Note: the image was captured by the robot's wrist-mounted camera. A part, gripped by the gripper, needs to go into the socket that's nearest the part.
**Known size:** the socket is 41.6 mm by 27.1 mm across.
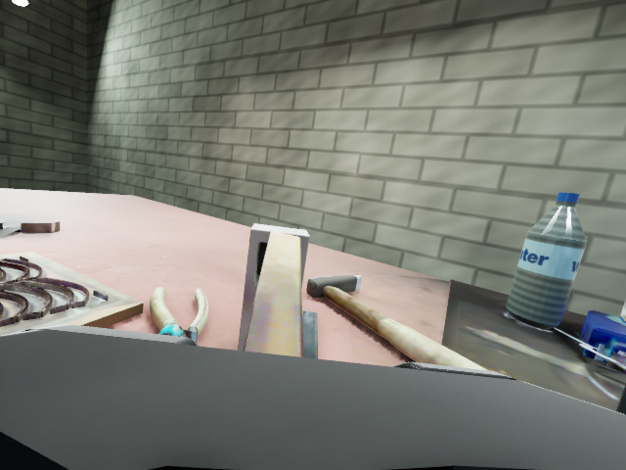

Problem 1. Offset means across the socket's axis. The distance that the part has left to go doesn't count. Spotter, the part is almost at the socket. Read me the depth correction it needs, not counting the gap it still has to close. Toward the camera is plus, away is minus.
-16.4 mm
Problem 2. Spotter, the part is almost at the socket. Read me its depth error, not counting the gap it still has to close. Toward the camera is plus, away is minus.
+16.4 mm
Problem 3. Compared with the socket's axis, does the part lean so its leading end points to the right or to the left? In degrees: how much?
2° right
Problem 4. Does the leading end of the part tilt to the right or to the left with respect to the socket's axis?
right
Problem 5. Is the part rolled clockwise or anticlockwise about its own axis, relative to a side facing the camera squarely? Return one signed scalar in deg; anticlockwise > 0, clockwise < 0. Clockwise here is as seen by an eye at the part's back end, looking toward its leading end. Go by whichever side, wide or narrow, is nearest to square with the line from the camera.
-7
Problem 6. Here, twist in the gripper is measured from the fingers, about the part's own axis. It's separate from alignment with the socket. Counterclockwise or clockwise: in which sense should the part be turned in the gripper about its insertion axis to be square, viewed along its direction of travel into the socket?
Counterclockwise
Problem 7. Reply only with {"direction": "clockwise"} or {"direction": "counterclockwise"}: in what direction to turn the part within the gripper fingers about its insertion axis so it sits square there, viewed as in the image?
{"direction": "counterclockwise"}
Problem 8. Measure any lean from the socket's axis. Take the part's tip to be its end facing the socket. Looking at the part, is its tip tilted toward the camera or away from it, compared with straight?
toward
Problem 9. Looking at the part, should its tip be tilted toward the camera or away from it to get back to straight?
away
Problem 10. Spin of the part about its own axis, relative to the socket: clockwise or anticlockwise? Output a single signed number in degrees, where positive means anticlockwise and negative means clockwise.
-6
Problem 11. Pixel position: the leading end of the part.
(280, 254)
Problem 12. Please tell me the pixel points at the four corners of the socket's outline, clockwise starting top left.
(258, 241), (288, 245), (282, 287), (253, 284)
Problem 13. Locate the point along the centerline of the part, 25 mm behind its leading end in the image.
(279, 269)
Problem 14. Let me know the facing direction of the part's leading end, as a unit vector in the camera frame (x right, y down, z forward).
[-0.06, -0.40, 0.92]
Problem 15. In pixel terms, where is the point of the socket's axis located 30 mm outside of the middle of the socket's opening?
(269, 276)
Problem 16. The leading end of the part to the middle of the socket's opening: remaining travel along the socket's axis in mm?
Unclear from this far: about 9 to 35 mm. A closer look would help.
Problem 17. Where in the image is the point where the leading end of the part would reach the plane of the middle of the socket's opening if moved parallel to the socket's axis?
(280, 248)
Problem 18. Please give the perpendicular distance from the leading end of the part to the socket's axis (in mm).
18.3
